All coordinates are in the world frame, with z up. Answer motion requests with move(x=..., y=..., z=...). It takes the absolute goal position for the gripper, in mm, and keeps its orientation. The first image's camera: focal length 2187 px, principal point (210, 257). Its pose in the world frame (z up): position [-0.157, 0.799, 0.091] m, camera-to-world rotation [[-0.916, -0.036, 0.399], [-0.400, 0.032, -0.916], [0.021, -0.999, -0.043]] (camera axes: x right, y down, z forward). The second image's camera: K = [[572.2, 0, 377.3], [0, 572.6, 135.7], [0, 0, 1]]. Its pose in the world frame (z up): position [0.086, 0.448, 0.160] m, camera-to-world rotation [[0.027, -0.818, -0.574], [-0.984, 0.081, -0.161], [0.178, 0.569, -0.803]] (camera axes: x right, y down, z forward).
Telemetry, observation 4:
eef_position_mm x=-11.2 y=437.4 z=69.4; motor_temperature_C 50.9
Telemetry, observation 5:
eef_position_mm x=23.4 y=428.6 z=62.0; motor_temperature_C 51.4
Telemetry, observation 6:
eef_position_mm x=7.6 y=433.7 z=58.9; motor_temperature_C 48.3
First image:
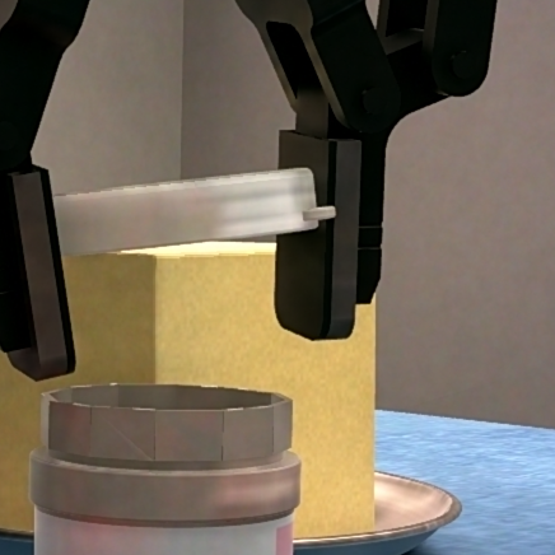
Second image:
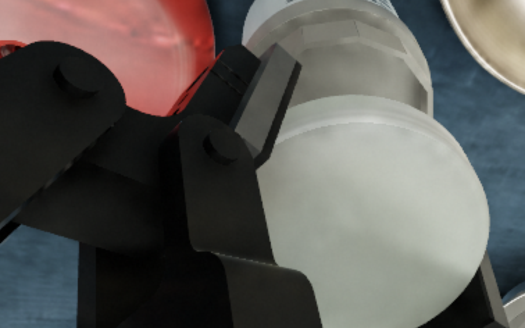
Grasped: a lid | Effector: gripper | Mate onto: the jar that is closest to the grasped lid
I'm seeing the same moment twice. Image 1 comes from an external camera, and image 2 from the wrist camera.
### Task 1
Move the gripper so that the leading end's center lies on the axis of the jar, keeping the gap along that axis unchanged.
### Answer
move(x=10.0, y=431.3, z=58.9)
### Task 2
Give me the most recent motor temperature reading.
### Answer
48.3 C
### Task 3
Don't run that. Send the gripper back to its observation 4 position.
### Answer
move(x=-11.2, y=437.4, z=69.4)
